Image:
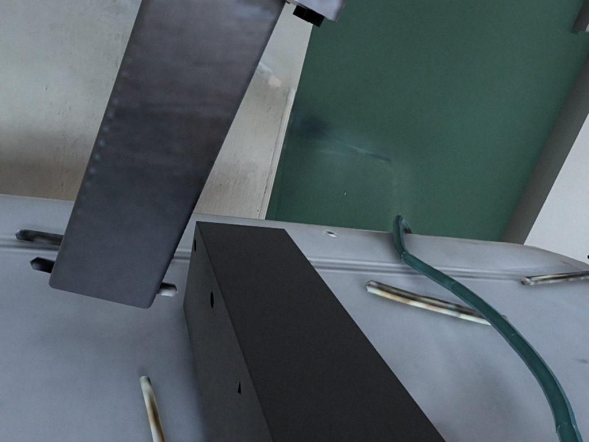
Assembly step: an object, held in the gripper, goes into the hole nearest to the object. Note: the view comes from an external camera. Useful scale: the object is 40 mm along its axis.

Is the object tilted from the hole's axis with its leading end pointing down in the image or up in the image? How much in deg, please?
Down, 8 degrees
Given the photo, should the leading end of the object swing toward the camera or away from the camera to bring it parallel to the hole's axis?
Toward
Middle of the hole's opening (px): [212, 299]
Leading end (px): [178, 291]
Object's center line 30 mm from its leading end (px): [69, 270]
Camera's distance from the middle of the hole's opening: 15.0 cm
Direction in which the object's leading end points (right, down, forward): [0.89, 0.24, 0.40]
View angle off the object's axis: 77 degrees
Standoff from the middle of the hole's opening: 9.2 mm
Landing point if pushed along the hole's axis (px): [210, 292]
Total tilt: 10 degrees
